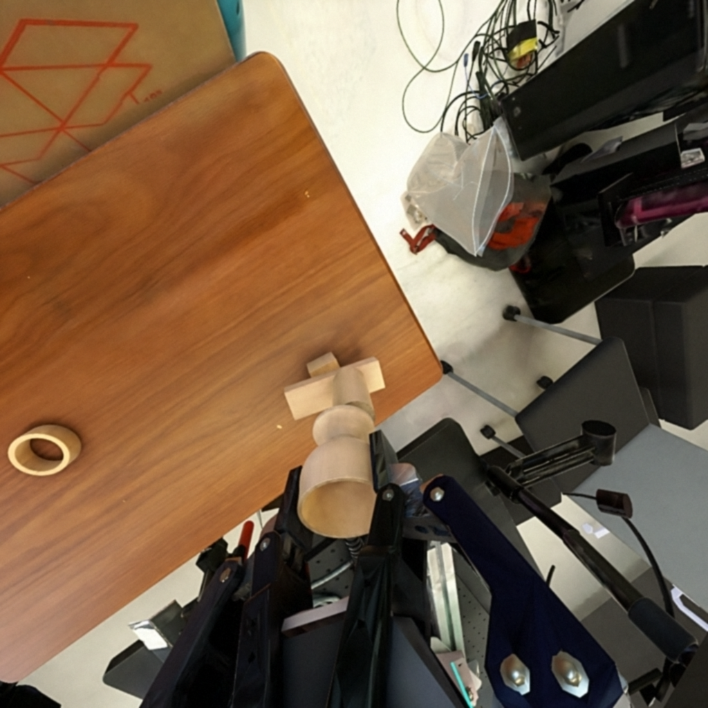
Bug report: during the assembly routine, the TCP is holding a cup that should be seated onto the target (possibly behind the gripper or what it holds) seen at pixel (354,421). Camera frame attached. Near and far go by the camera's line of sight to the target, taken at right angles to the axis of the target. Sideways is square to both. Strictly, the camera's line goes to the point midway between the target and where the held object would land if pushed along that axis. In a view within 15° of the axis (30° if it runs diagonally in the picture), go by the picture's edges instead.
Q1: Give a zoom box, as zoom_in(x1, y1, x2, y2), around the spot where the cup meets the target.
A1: zoom_in(230, 360, 410, 540)
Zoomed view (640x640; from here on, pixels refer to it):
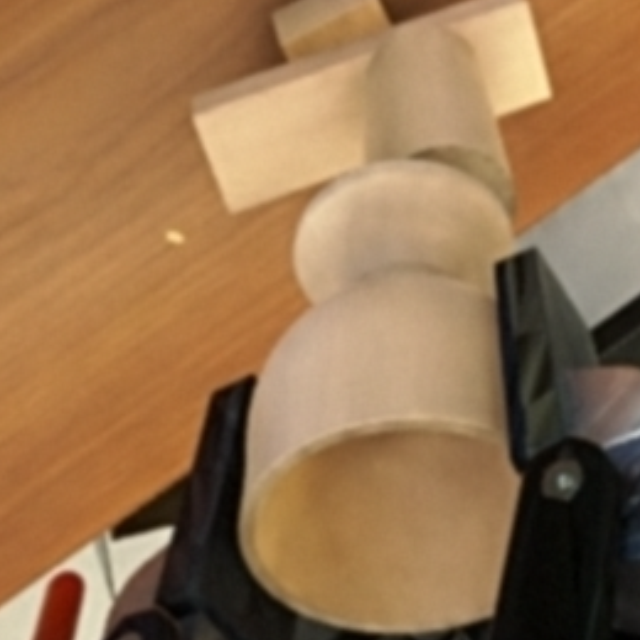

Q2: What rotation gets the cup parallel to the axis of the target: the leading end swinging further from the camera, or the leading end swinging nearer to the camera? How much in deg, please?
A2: further, 6 deg

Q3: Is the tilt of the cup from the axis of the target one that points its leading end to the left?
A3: no

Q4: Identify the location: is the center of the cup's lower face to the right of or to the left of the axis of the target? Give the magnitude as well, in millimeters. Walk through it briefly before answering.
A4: Leading end at (404, 243), target at (442, 217)
Gap along the axis ≈ 5.6 mm
Pushed straight on, it lands at (398, 228)
Its miss has a component of 44.8 px to the left
Scale that way ≈ 5.11 px/mm
Offset = 44.8 / 5.11 = 8.8 mm
So: left, 8.8 mm
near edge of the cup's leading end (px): (364, 162)
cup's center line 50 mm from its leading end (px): (409, 485)
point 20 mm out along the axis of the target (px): (469, 273)
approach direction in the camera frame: [-0.24, -0.27, 0.93]
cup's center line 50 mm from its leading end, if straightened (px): (477, 429)
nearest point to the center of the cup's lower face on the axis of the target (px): (449, 231)
